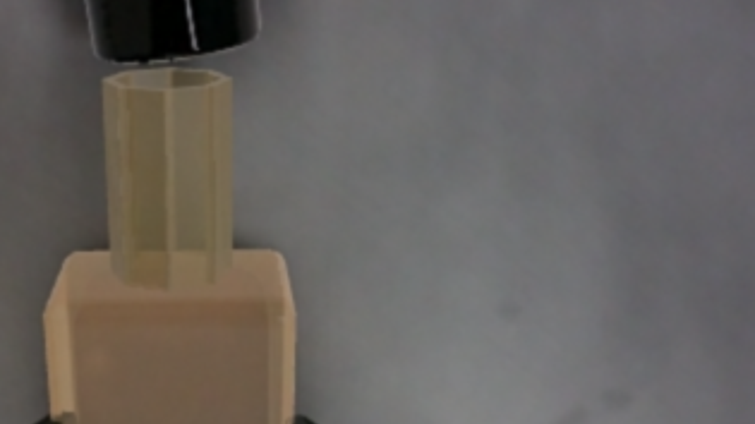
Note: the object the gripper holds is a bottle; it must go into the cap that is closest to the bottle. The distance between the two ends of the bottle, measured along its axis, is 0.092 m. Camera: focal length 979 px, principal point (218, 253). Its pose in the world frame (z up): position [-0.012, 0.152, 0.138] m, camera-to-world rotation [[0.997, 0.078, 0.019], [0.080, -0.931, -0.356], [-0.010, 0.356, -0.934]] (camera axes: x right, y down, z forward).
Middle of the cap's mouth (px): (178, 47)
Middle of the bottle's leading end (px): (167, 78)
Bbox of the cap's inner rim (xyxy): [108, 34, 248, 62]
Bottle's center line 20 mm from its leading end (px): (170, 225)
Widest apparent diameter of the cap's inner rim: 141 px
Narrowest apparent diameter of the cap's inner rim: 21 px
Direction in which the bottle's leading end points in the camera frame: [-0.01, -0.94, -0.35]
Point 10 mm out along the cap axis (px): (189, 123)
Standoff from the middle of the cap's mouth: 3.7 mm
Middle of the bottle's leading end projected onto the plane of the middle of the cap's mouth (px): (163, 50)
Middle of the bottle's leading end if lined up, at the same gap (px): (182, 76)
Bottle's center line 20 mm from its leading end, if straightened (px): (188, 224)
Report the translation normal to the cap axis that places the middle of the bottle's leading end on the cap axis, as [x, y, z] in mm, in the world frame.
[1.9, 0.4, -0.4]
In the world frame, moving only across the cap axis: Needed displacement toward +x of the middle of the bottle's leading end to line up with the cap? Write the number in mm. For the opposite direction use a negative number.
1.9
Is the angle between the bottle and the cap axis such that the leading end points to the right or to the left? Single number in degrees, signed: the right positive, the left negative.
6.9
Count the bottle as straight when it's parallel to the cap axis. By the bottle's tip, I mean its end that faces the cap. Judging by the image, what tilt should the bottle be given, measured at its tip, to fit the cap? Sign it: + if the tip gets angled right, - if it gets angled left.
-6.9°
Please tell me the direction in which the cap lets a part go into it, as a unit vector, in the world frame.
[-0.20, 0.98, 0.00]
